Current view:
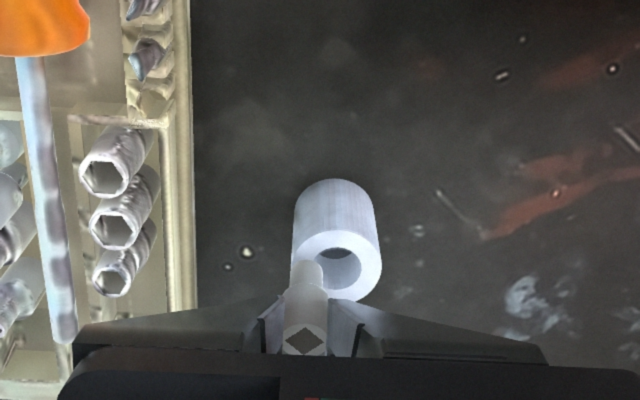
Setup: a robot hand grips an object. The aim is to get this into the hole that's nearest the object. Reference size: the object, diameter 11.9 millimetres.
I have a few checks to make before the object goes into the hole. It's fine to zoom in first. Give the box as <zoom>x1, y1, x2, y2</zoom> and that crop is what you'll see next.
<zoom>210, 210, 400, 400</zoom>
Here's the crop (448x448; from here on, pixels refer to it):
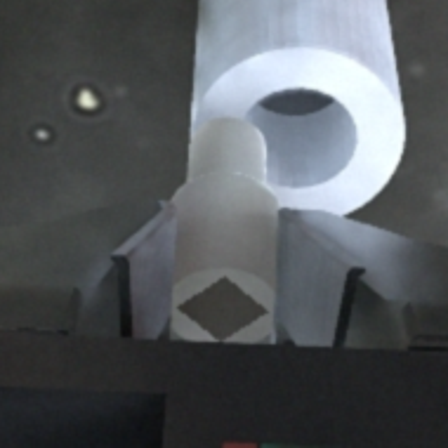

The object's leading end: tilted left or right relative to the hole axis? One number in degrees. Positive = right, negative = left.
0

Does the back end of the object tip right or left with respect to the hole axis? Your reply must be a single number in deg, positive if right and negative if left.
0

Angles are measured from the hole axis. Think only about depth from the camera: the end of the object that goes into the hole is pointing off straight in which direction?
Toward the camera

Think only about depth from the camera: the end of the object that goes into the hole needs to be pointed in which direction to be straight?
Away from the camera

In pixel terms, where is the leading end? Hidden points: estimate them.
(227, 144)

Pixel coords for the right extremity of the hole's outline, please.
(357, 138)

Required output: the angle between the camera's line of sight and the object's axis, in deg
40°

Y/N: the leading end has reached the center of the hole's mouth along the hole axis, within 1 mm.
yes

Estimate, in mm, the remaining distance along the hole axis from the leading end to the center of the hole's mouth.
0.4 mm

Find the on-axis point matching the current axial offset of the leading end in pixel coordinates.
(297, 141)

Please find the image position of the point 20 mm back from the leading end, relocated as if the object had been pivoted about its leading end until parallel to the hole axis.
(224, 256)

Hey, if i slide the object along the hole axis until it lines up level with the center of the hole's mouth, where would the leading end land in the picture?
(227, 141)

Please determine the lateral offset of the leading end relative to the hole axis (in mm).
7.7 mm
